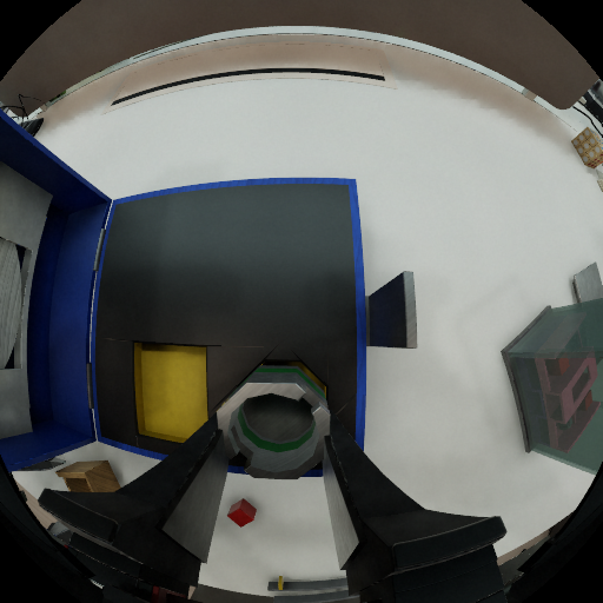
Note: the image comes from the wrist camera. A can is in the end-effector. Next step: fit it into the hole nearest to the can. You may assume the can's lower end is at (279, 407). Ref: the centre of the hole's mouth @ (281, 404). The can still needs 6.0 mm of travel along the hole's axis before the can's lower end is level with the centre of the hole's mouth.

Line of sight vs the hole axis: 15°
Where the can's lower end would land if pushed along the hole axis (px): (280, 404)
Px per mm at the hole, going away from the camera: 1.9

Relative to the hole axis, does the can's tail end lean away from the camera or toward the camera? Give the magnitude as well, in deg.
Away, 6°

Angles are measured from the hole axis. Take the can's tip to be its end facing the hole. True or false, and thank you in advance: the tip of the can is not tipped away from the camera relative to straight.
True
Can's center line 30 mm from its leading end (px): (272, 435)

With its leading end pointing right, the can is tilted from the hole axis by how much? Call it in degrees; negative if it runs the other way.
-2
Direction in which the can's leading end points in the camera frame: [0.00, 0.04, 1.00]
